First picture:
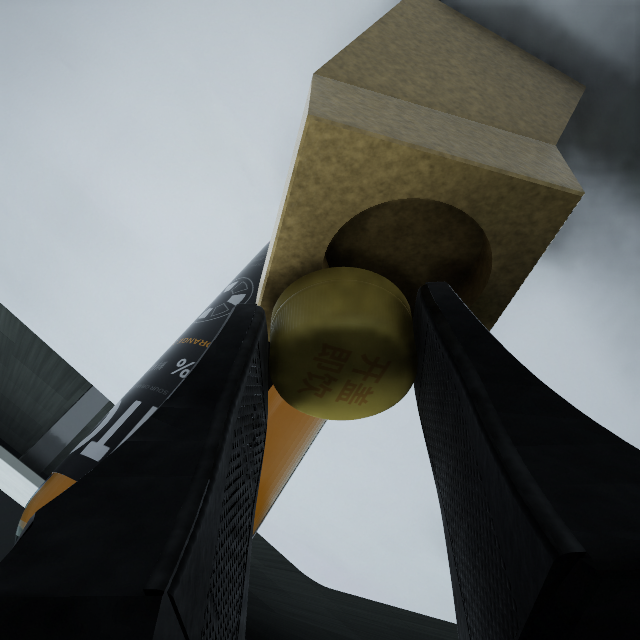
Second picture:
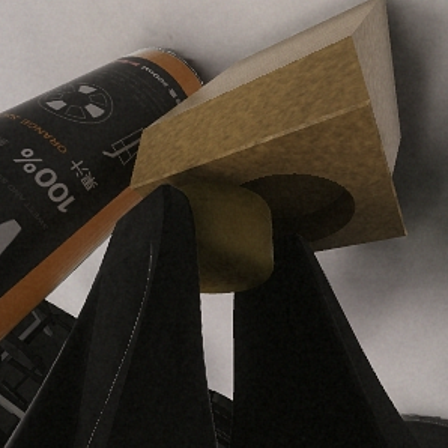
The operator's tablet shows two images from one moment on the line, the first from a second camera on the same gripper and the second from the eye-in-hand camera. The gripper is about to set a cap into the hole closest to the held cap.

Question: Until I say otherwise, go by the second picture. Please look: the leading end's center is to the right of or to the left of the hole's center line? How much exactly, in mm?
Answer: Left, 19.1 mm
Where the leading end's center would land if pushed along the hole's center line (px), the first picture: (341, 319)
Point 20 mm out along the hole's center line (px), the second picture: (288, 288)

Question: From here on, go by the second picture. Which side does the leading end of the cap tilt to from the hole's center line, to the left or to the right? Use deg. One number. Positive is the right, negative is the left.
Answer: -2.7

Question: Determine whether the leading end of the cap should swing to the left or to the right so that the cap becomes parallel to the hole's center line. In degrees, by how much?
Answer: Right, 2.7°

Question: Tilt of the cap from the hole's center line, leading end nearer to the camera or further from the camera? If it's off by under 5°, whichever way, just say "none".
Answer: none
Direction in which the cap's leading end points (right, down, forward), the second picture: [0.02, -0.84, 0.54]
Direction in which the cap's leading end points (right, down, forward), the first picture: [0.00, -0.66, 0.75]
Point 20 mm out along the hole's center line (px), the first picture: (414, 340)
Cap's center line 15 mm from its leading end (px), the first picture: (343, 371)
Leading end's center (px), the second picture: (211, 217)
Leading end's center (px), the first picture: (341, 322)
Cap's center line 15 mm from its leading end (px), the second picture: (210, 270)
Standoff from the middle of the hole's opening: 1.0 mm
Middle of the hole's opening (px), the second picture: (283, 215)
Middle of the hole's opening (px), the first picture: (406, 272)
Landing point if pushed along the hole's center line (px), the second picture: (211, 213)

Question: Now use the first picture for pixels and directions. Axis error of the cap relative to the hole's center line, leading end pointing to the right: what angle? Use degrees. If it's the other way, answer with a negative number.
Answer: -2.5
